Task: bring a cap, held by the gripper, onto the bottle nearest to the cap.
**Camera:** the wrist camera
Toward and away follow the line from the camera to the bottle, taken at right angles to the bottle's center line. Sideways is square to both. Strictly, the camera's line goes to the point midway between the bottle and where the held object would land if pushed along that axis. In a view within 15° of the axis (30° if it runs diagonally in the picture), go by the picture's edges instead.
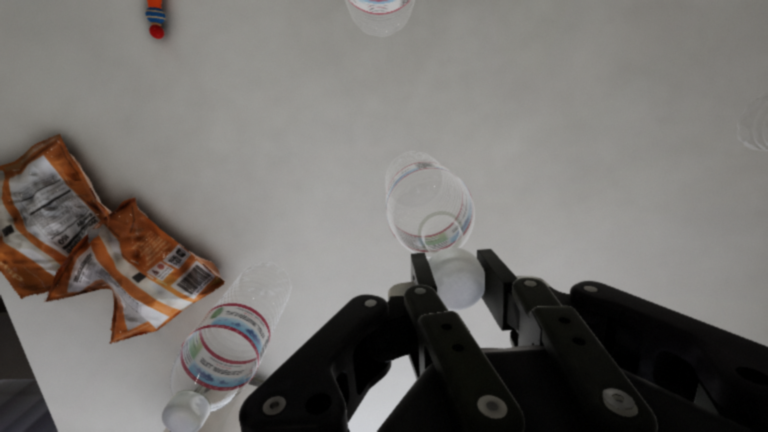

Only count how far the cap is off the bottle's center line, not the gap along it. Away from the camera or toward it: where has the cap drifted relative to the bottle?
Away from it
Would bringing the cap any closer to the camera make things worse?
No
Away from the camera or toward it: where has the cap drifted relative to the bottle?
Away from it
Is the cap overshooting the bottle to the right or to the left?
left
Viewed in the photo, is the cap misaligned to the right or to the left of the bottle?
Left
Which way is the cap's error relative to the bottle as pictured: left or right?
Left
